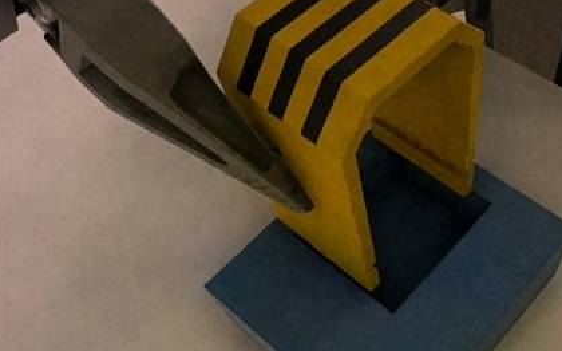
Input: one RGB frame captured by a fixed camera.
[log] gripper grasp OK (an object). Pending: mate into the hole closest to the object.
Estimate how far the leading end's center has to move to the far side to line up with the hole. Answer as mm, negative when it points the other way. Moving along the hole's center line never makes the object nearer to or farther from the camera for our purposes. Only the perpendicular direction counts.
-6
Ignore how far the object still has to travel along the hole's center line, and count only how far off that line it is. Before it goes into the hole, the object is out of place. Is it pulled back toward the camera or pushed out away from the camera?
Pushed out
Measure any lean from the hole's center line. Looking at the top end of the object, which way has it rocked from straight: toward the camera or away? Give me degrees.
Away from the camera, 2.2°
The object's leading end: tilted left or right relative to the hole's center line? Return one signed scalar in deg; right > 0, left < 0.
+0.4
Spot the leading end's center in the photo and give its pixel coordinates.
(375,203)
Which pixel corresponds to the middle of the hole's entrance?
(393,219)
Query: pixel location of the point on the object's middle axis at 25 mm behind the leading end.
(369,164)
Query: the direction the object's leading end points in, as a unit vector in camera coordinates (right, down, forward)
[0.06, 0.49, 0.87]
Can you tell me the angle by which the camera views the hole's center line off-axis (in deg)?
30.7
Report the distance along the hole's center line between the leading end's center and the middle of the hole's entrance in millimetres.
3 mm
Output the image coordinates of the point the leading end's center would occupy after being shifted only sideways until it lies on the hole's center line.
(393,215)
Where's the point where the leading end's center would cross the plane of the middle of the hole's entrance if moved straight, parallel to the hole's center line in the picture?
(376,207)
